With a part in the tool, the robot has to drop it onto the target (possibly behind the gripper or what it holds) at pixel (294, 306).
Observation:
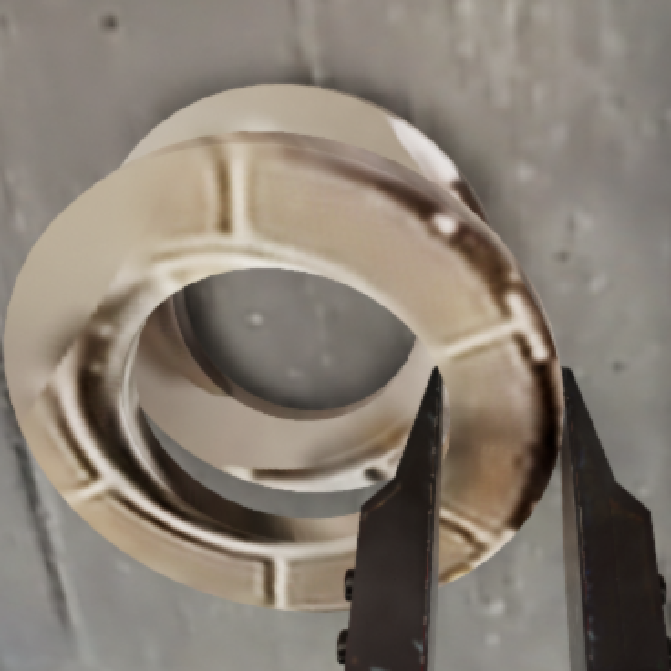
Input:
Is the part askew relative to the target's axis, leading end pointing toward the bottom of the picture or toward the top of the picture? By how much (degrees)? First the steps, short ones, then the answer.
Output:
Leading end at [294, 398]
10 mm back along its center line: [283, 428]
If it were straight, that would be at [279, 419]
The difference has a component of 9.2 px toward the bottom of the picture
At about 5.0 px/mm, that's 9.2 / 5.0 = 1.8 mm
Its back end leans asin(1.8 / 10) = 10° that way, so its leading end points toward the top of the picture
Answer: up, 10 deg
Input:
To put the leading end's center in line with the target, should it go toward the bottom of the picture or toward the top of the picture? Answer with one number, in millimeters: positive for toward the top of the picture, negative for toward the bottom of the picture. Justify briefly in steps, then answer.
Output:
Leading end at [294, 398], target at [294, 306]
Gap along the axis ≈ 44.5 mm
Pushed straight on, it lands at [344, 329]
Its miss has a component of 21.0 px toward the bottom of the picture
Scale that way ≈ 3.9 px/mm
Offset = 21.0 / 3.9 = 5.4 mm
Answer: 5.4
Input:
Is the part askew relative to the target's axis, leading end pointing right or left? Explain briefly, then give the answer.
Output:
Leading end at [294, 398]
10 mm back along its center line: [283, 428]
If it were straight, that would be at [279, 419]
The difference has a component of 3.1 px right
At about 5.34 px/mm, that's 3.1 / 5.34 = 0.6 mm
Its back end leans asin(0.6 / 10) = 3° that way, so its leading end points left
Answer: left
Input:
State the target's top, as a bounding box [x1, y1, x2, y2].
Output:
[91, 83, 504, 491]
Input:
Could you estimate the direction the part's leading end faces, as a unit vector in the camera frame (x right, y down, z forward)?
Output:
[0.03, -0.51, 0.86]
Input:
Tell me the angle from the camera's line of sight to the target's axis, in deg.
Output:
23 deg
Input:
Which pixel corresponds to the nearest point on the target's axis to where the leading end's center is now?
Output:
[229, 370]
